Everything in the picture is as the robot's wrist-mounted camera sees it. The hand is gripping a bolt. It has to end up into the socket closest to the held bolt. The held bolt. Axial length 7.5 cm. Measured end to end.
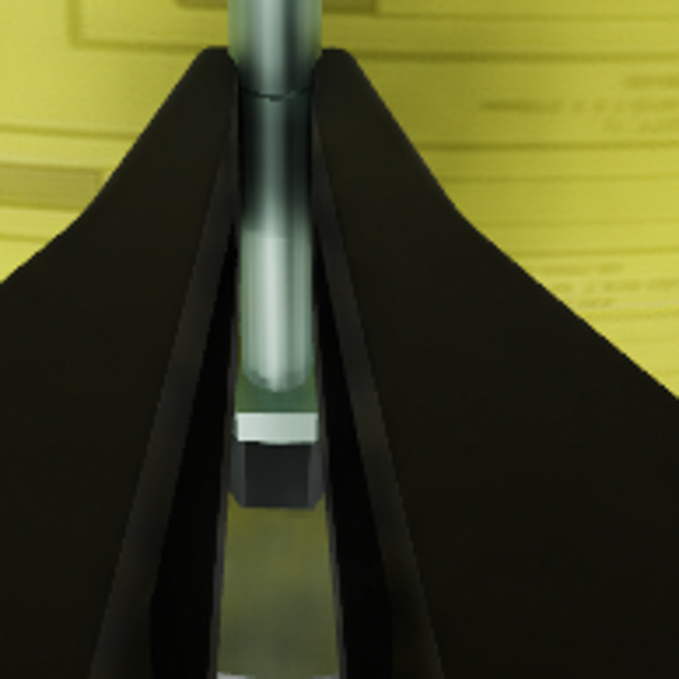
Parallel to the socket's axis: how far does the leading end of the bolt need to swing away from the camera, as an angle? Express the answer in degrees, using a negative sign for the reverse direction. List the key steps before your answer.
Leading end at [278, 398]
30 mm back along its center line: [275, 179]
If it were straight, that would be at [281, 199]
The difference has a component of 21.3 px away from the camera
At about 8.0 px/mm, that's 21.3 / 8.0 = 2.7 mm
Its back end leans asin(2.7 / 30) = 5° that way, so its leading end points toward the camera
=> 5

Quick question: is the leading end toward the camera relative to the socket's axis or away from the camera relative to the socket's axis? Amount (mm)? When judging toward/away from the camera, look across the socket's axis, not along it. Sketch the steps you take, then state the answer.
Leading end at [278, 398], socket at [277, 459]
Gap along the axis ≈ 20.0 mm
Pushed straight in, it lands at [276, 497]
Its miss has a component of 38.0 px toward the camera
Scale that way ≈ 7.1 px/mm
Offset = 38.0 / 7.1 = 5.4 mm
=> Toward, 5.4 mm

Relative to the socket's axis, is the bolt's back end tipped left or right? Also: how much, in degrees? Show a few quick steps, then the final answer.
Leading end at [278, 398]
30 mm back along its center line: [275, 179]
If it were straight, that would be at [281, 199]
The difference has a component of 6.6 px left
At about 11.52 px/mm, that's 6.6 / 11.52 = 0.6 mm
Its back end leans asin(0.6 / 30) = 1° that way, so its leading end points right
=> Left, 1°
